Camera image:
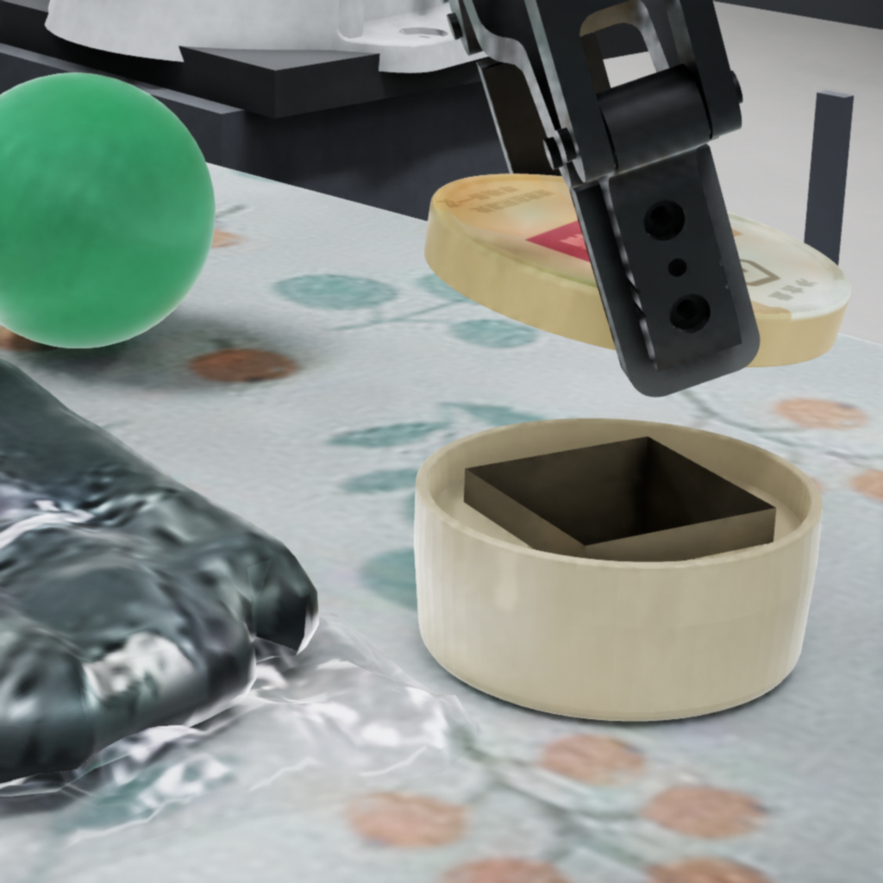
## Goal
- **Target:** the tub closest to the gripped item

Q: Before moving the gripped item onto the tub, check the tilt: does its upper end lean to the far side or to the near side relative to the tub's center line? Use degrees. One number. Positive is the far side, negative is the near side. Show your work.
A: If it were straight, the gripped item would be seen about 73° from end-on
It's seen about 74° from end-on
Its upper end leans 74 - 73 = 1° to the far side, so its lower end points to the near side
=> 1

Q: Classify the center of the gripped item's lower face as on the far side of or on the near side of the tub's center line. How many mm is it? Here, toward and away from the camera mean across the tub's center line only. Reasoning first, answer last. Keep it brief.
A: Lower end at [629, 291], tub at [618, 486]
Gap along the axis ≈ 24.6 mm
Pushed straight on, it lands at [621, 422]
Its miss has a component of 63.3 px to the far side
Scale that way ≈ 2.0 px/mm
Offset = 63.3 / 2.0 = 31.6 mm
=> Far side, 31.6 mm
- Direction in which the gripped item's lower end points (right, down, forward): [-0.19, 0.92, 0.34]
